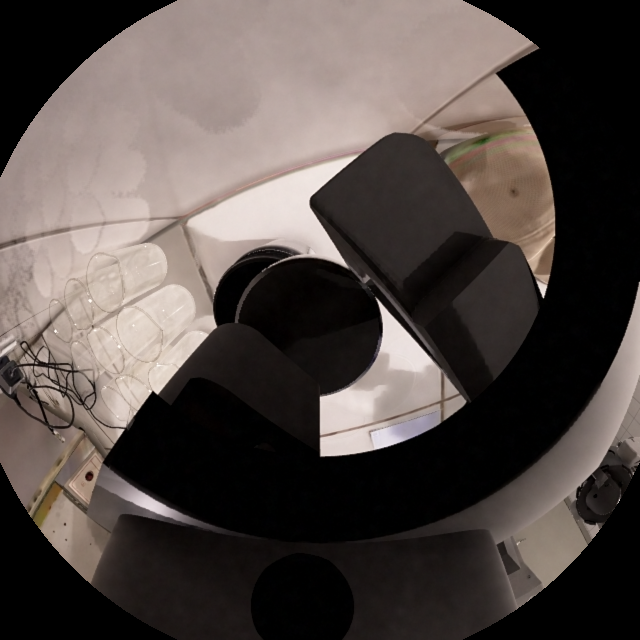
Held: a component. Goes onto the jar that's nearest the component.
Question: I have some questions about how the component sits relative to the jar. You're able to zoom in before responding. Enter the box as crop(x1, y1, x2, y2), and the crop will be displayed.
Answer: crop(130, 170, 430, 470)
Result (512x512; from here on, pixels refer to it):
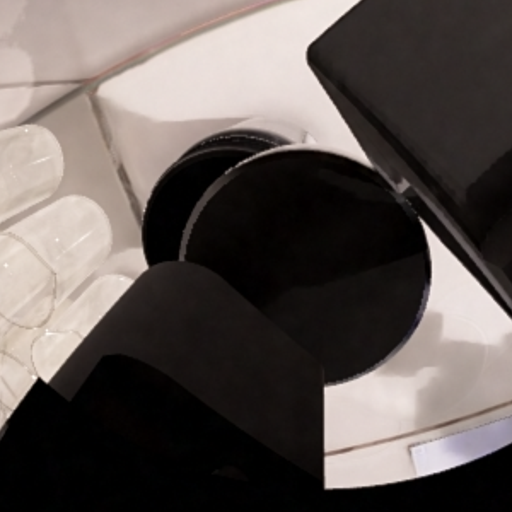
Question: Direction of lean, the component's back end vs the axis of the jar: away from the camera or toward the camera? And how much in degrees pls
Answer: 3° toward
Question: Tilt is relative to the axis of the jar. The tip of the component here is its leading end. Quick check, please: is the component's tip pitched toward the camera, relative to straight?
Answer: No
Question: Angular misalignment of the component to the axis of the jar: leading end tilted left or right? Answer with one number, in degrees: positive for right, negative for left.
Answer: +4
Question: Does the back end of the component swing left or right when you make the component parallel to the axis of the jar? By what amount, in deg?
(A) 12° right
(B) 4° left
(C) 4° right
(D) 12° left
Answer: C
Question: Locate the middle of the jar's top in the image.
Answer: (229, 247)
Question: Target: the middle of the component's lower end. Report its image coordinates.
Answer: (307, 260)
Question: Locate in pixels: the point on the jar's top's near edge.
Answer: (255, 152)
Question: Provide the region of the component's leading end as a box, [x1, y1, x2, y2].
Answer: [196, 143, 420, 357]
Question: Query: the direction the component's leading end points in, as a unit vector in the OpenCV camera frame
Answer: [0.03, -0.33, 0.94]
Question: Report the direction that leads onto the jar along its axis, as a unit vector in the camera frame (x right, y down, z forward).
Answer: [-0.01, -0.39, 0.92]
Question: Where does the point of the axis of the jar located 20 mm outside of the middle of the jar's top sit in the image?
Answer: (214, 277)
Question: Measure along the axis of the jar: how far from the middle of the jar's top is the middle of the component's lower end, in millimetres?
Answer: 4.4 mm
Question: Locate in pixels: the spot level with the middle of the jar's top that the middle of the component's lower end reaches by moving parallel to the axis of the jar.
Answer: (307, 254)
